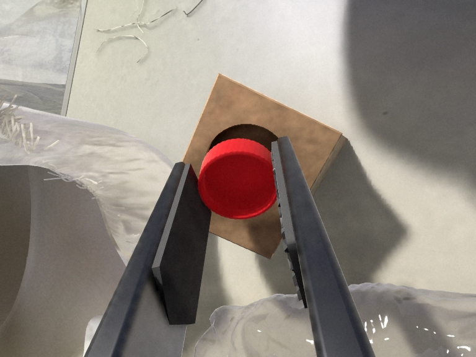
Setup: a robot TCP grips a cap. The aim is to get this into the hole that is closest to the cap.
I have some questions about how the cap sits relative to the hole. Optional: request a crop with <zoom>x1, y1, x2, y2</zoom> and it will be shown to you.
<zoom>170, 90, 340, 260</zoom>
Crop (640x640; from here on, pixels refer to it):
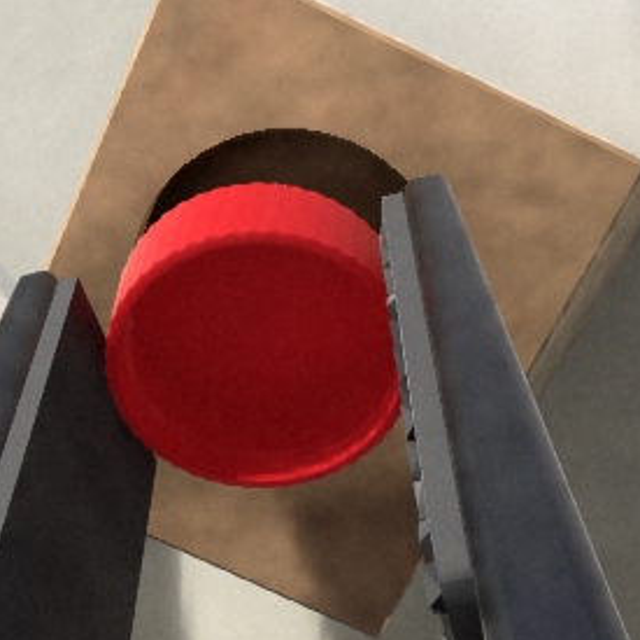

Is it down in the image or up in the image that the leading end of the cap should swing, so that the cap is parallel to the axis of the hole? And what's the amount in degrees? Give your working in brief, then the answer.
Leading end at [261, 309]
10 mm back along its center line: [259, 362]
If it were straight, that would be at [255, 336]
The difference has a component of 26.8 px down in the image
At about 9.77 px/mm, that's 26.8 / 9.77 = 2.7 mm
Its rear end leans asin(2.7 / 10) = 16° that way, so its leading end points up in the image
Answer: 16 degrees down

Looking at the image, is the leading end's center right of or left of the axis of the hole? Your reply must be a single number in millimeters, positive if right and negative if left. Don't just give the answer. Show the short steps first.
Leading end at [261, 309], hole at [286, 288]
Gap along the axis ≈ 8.8 mm
Pushed straight in, it lands at [266, 288]
Its miss has a component of 20.1 px left
Scale that way ≈ 8.84 px/mm
Offset = 20.1 / 8.84 = 2.3 mm
Answer: -2.3
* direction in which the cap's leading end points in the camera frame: [0.02, -0.54, 0.84]
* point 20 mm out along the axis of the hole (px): [277, 340]
